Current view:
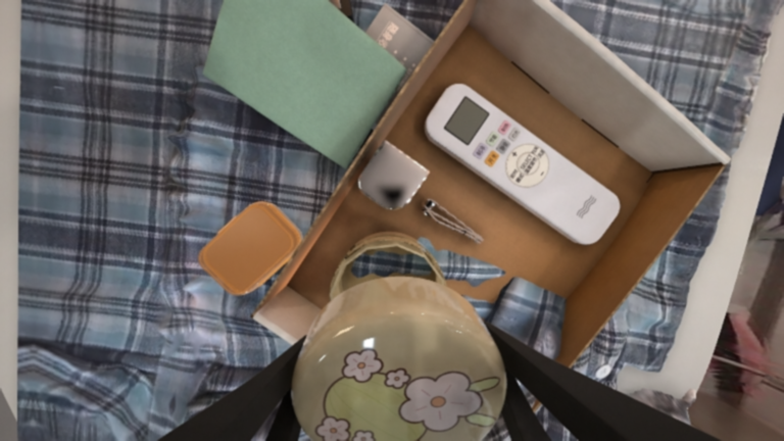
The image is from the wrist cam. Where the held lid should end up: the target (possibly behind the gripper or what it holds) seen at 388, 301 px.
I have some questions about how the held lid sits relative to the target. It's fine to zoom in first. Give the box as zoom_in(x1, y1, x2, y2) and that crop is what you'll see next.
zoom_in(260, 131, 570, 441)
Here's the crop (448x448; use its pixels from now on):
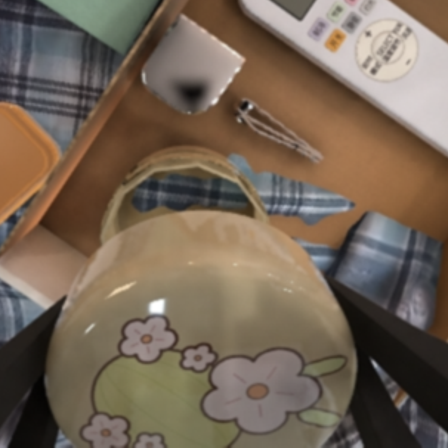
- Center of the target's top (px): (186, 246)
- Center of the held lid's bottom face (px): (199, 327)
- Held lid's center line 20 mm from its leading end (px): (203, 402)
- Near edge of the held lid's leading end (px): (194, 210)
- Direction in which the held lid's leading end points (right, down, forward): [-0.03, -0.29, 0.96]
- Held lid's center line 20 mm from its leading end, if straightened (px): (203, 387)
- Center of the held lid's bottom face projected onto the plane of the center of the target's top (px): (194, 259)

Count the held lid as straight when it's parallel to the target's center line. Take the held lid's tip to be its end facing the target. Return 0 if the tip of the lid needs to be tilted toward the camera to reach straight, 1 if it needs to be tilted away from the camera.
1

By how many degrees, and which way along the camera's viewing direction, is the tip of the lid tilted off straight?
11.7° toward the camera

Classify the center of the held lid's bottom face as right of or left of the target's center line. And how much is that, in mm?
Right, 3.1 mm

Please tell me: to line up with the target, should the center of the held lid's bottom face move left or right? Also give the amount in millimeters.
Left, 3.1 mm

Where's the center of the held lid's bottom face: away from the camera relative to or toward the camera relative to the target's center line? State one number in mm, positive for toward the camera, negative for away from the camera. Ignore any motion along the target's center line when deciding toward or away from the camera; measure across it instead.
-5.5
